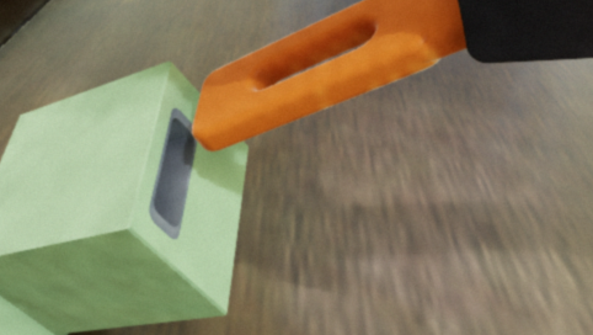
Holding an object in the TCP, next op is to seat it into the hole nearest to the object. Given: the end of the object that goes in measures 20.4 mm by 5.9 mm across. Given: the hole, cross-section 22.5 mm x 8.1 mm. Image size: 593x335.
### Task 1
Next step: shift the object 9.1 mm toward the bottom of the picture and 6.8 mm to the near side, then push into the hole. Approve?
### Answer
Not yet. Swing the object's rear end 6 degrees toward the bottom of the picture, pivoting on its leading end. Roll it 6 degrees counterclockwise, as seen from its rear end. Then make that move, and slide it straight in.
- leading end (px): [202, 114]
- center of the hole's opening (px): [175, 170]
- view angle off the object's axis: 59 degrees
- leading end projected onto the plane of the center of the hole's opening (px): [180, 121]
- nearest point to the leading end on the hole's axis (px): [198, 164]
